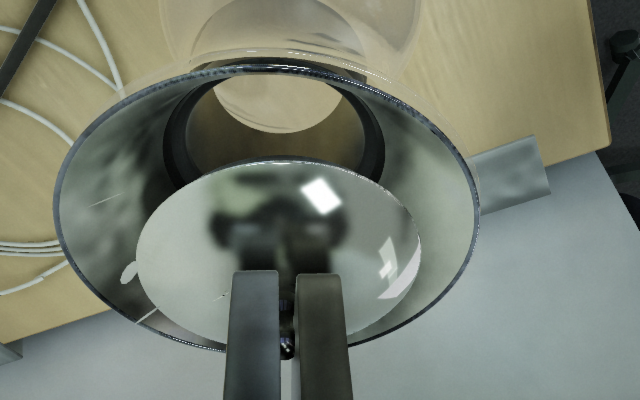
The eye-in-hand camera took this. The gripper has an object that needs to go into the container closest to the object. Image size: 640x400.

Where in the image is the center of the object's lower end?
(280, 241)
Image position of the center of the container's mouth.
(273, 246)
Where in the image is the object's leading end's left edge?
(161, 240)
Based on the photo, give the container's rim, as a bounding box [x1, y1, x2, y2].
[68, 73, 474, 352]
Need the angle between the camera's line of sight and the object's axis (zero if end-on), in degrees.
47
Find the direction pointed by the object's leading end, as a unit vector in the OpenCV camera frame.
[-0.08, -0.68, 0.73]
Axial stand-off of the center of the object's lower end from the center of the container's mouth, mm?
2.3 mm
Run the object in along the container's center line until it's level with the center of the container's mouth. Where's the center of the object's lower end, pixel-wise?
(281, 232)
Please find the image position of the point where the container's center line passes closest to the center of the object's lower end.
(273, 255)
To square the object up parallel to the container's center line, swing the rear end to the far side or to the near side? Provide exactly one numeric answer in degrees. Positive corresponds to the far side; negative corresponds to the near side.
+1
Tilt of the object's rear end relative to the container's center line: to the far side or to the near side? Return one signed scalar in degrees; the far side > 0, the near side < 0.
-1
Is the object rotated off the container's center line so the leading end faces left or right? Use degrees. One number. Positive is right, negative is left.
-4
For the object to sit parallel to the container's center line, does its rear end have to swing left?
yes
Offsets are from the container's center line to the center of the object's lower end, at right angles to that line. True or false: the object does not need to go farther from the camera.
False
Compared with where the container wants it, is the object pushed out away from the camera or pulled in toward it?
Pulled in
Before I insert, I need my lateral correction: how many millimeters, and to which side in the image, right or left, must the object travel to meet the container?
1.3 mm, left
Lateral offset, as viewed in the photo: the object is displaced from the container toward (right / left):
Right
